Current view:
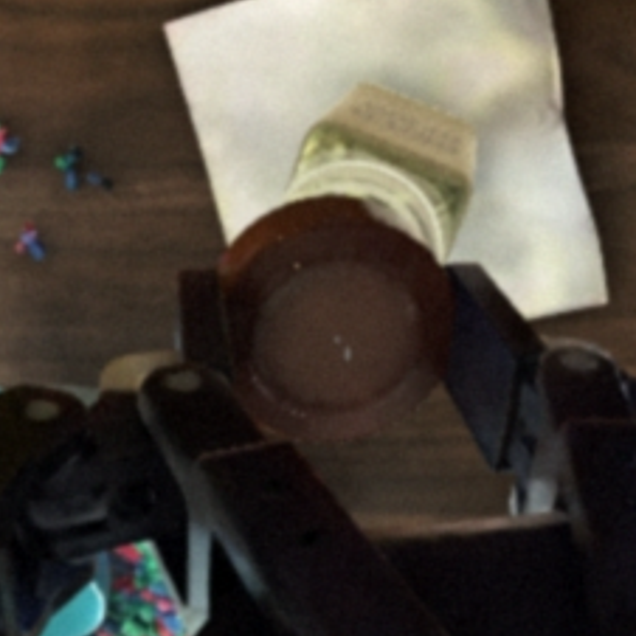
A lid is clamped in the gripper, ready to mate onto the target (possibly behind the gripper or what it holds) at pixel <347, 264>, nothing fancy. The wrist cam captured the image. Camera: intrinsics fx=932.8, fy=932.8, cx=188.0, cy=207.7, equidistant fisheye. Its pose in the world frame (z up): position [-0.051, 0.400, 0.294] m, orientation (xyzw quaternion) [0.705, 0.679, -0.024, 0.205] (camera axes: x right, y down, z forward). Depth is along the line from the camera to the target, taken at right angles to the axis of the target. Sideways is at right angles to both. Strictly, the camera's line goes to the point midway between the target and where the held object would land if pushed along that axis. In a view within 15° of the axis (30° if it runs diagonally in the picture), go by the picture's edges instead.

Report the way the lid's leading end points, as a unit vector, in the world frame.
[-0.09, -0.32, -0.94]
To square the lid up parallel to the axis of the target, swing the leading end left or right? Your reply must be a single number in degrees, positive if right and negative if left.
19
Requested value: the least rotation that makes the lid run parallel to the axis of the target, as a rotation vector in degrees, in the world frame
[19, -5, 0]
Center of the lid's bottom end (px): (326,309)
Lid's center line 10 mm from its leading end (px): (335,333)
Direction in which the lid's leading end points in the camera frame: [-0.02, -0.33, 0.94]
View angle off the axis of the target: 20°
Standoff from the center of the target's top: 0.0259 m
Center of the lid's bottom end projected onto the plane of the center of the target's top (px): (348,265)
